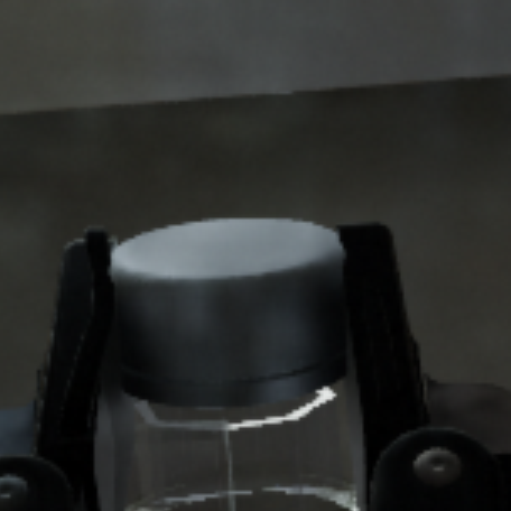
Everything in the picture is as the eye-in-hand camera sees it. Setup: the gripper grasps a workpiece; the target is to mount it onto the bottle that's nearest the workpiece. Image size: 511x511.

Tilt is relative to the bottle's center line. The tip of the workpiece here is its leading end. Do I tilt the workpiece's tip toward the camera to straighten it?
Yes.

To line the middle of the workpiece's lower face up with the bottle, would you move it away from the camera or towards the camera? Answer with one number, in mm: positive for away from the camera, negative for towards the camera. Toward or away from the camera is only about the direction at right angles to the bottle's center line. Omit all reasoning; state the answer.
-3.4

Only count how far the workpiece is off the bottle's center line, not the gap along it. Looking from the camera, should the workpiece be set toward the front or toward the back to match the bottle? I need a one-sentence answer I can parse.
It should be set toward the front.

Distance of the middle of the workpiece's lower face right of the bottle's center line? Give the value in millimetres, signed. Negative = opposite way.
0.3

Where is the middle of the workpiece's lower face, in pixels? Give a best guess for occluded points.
(234, 364)

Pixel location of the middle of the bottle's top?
(234, 399)

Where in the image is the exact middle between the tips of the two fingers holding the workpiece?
(232, 294)

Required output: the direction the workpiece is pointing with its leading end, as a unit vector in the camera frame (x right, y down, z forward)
[0.06, 1.00, 0.07]

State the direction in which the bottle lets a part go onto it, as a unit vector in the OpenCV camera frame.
[0.08, 1.00, -0.01]

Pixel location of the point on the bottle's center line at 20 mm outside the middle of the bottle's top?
(219, 224)

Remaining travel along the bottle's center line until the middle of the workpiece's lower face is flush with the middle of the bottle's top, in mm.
3.1 mm

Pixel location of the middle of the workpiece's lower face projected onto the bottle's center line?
(232, 372)

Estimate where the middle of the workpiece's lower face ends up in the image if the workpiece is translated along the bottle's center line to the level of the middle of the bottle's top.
(236, 391)
